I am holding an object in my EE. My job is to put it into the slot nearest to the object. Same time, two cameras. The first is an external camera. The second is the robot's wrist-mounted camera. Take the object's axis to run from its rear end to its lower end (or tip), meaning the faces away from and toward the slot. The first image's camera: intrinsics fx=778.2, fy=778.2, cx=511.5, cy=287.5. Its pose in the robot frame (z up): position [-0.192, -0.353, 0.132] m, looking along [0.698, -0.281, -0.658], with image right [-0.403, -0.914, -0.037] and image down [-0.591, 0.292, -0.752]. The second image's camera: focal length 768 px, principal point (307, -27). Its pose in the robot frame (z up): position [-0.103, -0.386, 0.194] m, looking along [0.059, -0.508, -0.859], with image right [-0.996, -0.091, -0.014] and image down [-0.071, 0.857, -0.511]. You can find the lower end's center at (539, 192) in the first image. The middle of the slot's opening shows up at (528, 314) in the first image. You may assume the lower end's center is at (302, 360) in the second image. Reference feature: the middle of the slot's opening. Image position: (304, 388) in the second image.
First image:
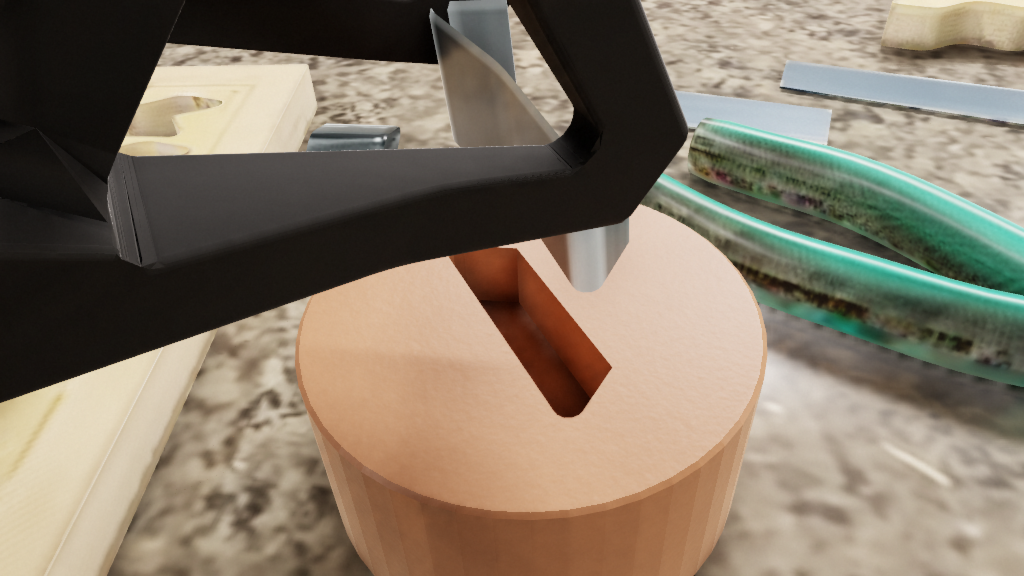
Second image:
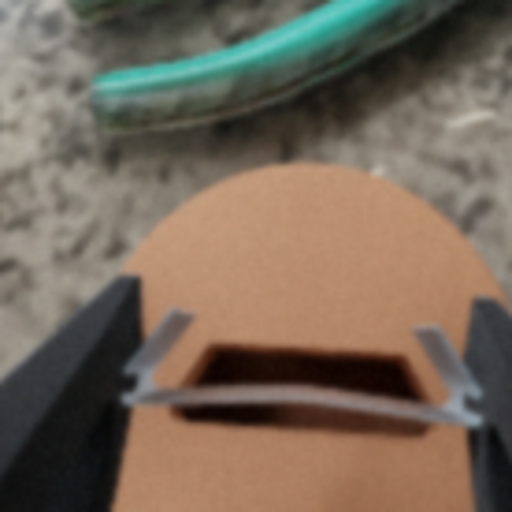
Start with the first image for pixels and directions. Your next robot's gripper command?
Tilt the object's rear end 4 degrees right and 4 degrees away from the camera, pivoting on its lower end. Shift the object 2.3 mm left and 1.3 mm toward the camera. Then push it straight in.
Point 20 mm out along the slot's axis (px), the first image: (525, 223)
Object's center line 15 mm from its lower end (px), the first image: (530, 110)
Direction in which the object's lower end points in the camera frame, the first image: [0.11, 0.70, 0.70]
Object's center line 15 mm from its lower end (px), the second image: (302, 363)
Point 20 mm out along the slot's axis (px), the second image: (302, 381)
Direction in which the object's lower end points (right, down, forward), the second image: [-0.01, 0.43, 0.90]
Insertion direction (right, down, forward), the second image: [0.01, 0.51, 0.86]
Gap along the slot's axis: 24.9 mm
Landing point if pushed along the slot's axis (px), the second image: (304, 371)
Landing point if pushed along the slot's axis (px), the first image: (541, 308)

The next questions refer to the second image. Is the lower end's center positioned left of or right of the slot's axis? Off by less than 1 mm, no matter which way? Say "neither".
neither
